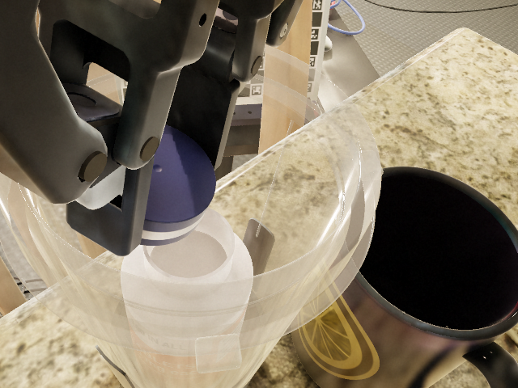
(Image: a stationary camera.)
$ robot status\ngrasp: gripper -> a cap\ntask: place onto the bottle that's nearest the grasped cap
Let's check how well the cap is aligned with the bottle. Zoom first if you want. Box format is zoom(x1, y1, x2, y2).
zoom(40, 50, 340, 350)
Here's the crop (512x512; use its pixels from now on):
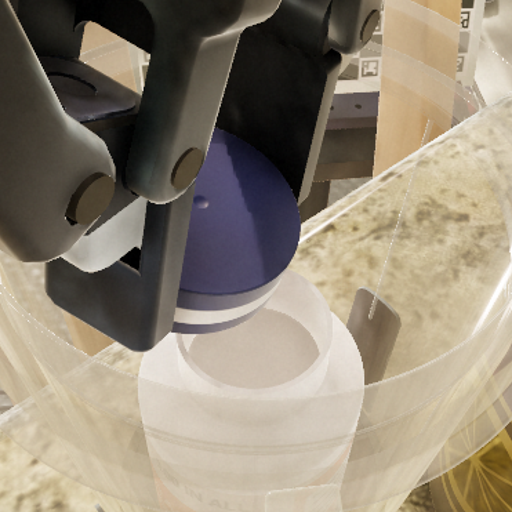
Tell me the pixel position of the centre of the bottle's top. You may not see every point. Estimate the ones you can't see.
[255, 324]
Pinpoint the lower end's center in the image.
[181, 242]
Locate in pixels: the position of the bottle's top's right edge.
[333, 320]
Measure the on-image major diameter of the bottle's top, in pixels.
158
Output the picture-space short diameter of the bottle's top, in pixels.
131
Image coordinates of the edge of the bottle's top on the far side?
[251, 262]
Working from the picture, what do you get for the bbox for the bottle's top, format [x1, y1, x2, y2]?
[174, 262, 333, 395]
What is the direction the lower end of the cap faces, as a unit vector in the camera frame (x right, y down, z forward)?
[-0.44, 0.55, 0.72]
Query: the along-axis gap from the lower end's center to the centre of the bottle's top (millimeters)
14.9
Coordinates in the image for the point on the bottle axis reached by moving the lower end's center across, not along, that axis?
[256, 281]
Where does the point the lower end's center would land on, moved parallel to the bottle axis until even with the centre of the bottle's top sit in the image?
[185, 287]
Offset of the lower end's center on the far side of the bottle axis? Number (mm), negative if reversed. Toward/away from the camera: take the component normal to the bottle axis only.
9.9
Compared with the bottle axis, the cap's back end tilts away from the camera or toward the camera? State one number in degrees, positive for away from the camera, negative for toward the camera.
-5
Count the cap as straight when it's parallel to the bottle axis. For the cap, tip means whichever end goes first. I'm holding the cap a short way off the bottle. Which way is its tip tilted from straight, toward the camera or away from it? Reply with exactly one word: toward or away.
away
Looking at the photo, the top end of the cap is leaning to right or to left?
right
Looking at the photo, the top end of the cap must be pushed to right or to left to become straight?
left
